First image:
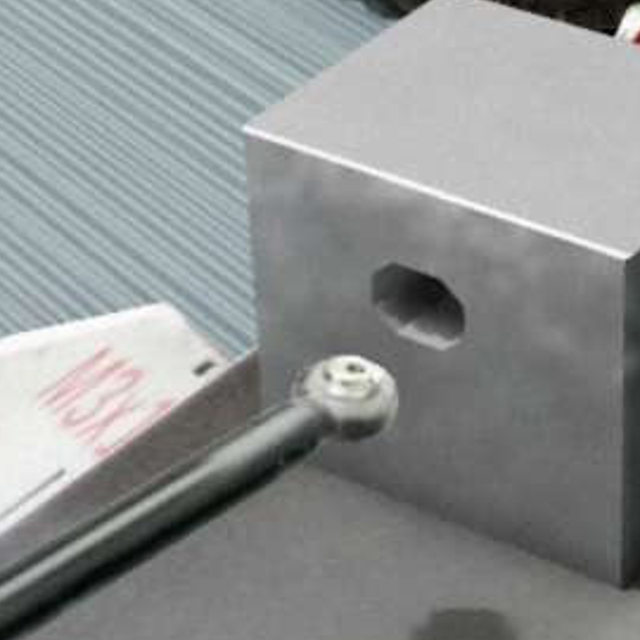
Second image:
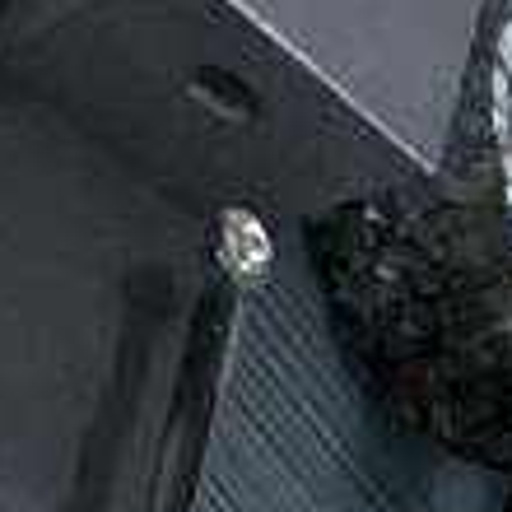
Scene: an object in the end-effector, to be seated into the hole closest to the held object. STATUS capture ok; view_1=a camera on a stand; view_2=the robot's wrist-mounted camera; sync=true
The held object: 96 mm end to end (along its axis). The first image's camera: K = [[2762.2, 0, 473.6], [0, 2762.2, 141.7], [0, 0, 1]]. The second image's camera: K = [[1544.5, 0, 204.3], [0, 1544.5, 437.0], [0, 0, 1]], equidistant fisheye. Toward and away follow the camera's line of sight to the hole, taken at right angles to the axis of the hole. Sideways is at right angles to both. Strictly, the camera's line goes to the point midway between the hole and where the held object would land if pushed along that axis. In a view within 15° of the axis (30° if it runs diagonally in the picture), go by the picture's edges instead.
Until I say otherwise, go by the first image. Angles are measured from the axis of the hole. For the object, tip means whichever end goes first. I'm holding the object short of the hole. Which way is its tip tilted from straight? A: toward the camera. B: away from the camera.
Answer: B
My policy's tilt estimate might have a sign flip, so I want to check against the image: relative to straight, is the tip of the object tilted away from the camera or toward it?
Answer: The tip is tilted away from the camera.
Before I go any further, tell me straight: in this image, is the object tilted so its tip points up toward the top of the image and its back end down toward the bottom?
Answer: No
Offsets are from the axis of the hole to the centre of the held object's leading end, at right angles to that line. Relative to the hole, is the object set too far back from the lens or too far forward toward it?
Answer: Too far forward toward the lens, 6.2 mm.
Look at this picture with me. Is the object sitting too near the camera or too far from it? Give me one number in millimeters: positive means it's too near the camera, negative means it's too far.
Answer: +6.2 mm
